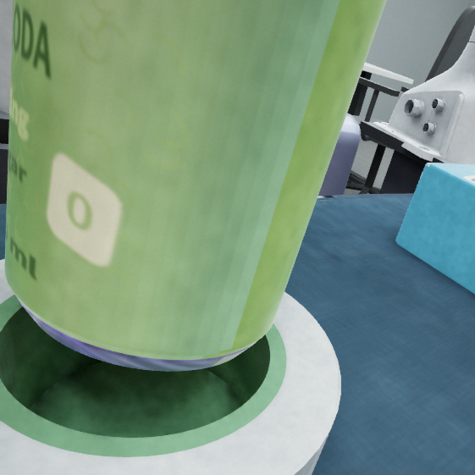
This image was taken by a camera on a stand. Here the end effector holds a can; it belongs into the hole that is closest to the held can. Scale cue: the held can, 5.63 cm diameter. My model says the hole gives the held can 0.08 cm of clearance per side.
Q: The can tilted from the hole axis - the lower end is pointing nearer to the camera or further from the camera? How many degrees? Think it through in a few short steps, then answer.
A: If it were straight, the can would be seen about 54° from end-on
It's seen about 61° from end-on
Its rear end leans 61 - 54 = 7° further from the camera, so its lower end points nearer to the camera
So: nearer, 7 degrees

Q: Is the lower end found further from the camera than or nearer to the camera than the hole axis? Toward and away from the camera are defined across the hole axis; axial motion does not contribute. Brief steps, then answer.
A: Lower end at [152, 309], hole at [149, 338]
Gap along the axis ≈ 5.2 mm
Pushed straight in, it lands at [151, 326]
Its miss has a component of 12.4 px further from the camera
Scale that way ≈ 2.58 px/mm
Offset = 12.4 / 2.58 = 4.8 mm
So: further

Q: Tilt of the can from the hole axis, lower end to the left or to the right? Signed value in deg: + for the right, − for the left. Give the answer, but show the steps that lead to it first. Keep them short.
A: Lower end at [152, 309]
50 mm back along its center line: [198, 82]
If it were straight, that would be at [165, 74]
The difference has a component of 34.9 px to the right
At about 6.0 px/mm, that's 34.9 / 6.0 = 5.8 mm
Its rear end leans asin(5.8 / 50) = 7° that way, so its lower end points to the left
So: -7
